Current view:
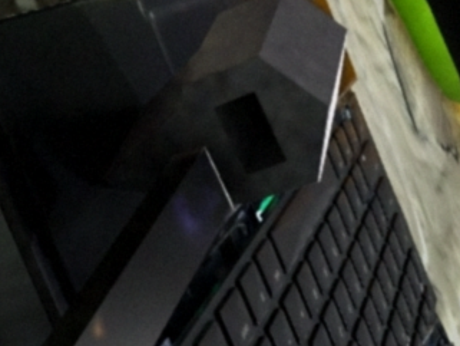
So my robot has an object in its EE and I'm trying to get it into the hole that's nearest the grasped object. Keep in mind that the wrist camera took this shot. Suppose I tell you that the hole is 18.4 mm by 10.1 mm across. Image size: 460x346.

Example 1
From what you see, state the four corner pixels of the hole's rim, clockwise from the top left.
(211, 106), (253, 91), (287, 161), (246, 175)
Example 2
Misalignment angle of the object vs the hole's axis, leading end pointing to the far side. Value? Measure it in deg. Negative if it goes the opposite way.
-9
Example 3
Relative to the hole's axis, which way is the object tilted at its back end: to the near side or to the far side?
far side
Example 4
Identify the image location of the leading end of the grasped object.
(205, 181)
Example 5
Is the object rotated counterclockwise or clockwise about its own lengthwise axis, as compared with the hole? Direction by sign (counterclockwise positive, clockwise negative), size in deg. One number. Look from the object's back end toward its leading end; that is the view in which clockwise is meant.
-1
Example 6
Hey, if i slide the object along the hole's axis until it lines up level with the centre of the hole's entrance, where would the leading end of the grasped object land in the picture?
(211, 165)
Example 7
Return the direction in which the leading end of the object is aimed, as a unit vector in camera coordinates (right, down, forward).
[0.42, -0.58, 0.70]
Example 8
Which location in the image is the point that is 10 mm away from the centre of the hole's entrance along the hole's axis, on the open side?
(242, 155)
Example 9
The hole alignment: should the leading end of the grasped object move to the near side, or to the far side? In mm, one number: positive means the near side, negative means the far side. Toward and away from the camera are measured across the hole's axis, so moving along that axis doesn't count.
+11
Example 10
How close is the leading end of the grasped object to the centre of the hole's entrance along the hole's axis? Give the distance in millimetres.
7 mm
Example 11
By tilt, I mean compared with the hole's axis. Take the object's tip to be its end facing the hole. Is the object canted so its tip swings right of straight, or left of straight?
Right
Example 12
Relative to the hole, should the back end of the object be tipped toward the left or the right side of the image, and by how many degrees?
Toward the right side, 7 degrees
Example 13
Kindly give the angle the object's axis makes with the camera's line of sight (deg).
41°
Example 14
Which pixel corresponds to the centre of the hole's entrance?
(250, 134)
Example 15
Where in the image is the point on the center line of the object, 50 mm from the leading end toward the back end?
(111, 332)
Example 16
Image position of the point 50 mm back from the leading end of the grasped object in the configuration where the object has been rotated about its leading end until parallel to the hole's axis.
(150, 317)
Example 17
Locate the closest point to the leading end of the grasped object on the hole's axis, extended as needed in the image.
(244, 150)
